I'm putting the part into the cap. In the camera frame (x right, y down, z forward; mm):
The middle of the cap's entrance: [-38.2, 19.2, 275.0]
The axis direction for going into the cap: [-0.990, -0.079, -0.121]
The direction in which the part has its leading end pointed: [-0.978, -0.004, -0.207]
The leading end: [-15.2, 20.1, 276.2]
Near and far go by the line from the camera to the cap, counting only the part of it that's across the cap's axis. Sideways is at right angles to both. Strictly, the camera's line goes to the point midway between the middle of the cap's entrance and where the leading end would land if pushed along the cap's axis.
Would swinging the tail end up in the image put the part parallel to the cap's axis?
No
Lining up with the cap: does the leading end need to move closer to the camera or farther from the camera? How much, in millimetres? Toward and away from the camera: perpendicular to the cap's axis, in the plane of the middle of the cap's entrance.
Farther, 1.7 mm
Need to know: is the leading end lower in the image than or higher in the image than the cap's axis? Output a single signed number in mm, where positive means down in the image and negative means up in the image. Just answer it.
-0.8
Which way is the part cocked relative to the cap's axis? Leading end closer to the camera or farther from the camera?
Closer
